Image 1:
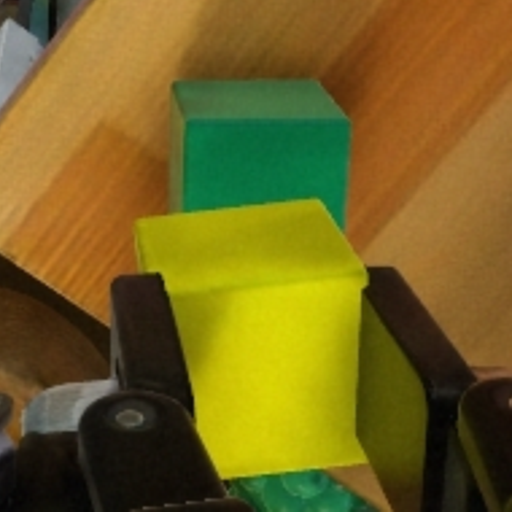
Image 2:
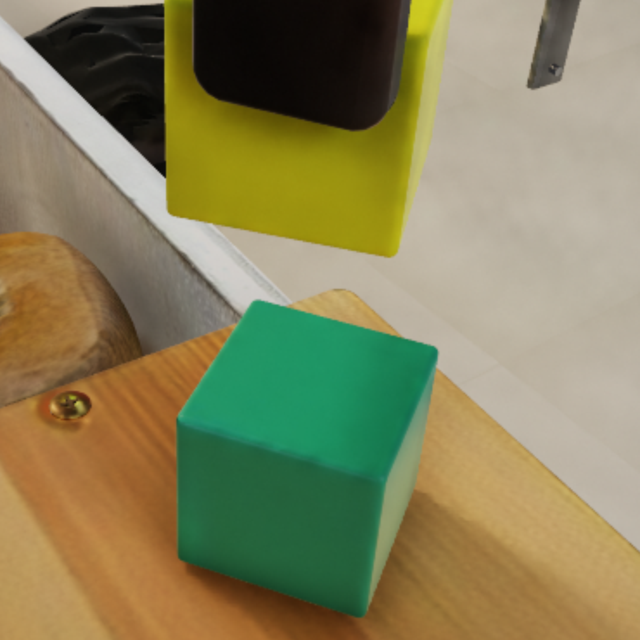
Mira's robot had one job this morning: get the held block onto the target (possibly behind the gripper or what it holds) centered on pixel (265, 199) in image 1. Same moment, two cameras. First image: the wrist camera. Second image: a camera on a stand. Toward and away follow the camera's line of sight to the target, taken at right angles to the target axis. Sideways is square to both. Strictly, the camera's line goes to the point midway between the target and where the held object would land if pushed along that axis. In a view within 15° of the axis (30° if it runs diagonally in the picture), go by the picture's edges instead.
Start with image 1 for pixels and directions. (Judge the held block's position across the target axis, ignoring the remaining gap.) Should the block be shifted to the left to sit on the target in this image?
No

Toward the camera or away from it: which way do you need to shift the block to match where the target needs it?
Toward

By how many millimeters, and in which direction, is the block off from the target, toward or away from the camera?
2.2 mm away from the camera

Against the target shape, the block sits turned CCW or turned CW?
CCW

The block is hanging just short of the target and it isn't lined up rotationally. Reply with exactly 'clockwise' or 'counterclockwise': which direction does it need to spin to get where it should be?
clockwise

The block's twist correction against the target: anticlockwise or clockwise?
The twist correction is clockwise.

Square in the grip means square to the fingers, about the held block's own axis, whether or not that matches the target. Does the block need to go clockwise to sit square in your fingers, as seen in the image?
Yes

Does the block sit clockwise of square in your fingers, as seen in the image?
No

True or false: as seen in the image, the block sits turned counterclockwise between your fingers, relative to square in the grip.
True
